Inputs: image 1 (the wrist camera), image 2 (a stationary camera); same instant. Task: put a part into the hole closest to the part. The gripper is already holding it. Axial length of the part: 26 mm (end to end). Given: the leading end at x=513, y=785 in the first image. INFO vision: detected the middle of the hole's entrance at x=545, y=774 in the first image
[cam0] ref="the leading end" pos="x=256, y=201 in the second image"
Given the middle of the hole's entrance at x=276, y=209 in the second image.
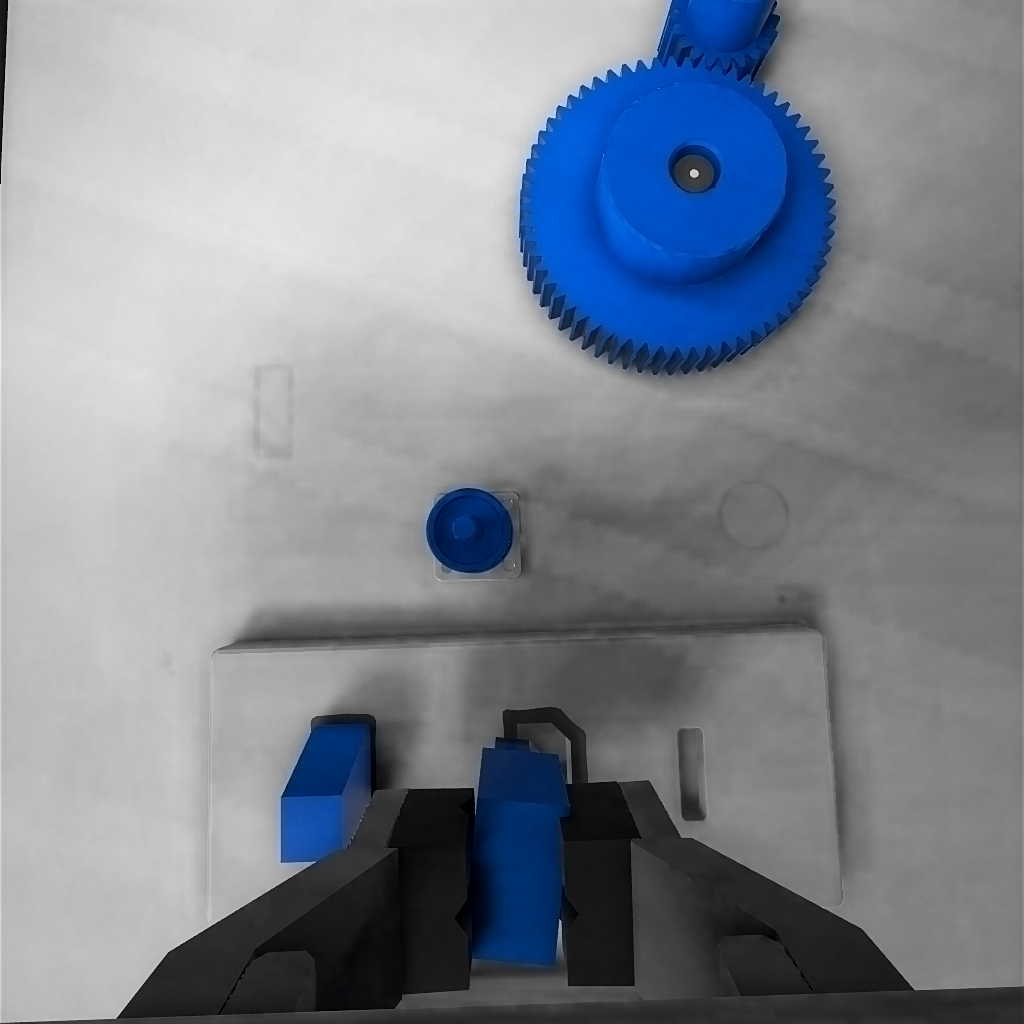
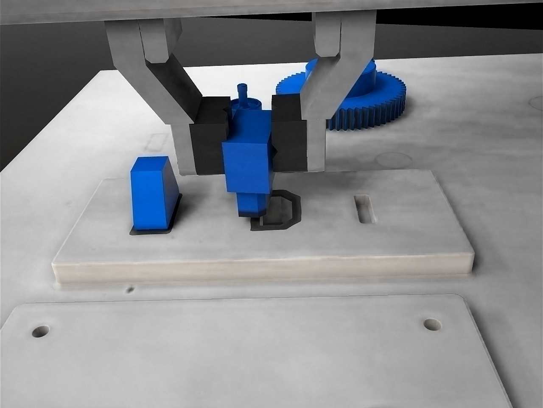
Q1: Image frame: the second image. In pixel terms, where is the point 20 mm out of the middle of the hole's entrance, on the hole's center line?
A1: x=273, y=150
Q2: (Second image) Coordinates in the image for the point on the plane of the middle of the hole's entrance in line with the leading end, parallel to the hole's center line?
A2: x=257, y=210
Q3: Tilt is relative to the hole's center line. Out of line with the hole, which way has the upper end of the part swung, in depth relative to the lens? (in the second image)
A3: Toward the lens
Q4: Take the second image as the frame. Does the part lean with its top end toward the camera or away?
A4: toward
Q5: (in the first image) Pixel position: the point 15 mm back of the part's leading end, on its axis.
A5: x=514, y=833
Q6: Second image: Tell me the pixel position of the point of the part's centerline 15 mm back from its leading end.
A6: x=253, y=159
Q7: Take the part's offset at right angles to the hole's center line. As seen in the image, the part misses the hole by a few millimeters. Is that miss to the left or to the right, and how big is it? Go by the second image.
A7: To the left, 5.9 mm
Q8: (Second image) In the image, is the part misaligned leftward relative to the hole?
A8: Yes
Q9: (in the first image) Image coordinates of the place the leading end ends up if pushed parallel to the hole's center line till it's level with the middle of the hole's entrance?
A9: x=513, y=777
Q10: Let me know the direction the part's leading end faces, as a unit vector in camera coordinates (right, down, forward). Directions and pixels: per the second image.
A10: [0.04, 0.82, 0.57]
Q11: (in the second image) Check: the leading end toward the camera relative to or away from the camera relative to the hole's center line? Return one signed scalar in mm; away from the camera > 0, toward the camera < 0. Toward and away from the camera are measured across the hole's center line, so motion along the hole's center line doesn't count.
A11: 0.0
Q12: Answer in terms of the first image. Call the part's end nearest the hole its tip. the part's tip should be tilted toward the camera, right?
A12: no
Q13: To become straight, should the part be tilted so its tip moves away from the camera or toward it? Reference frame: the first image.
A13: It should be tilted so its tip moves away from the camera.
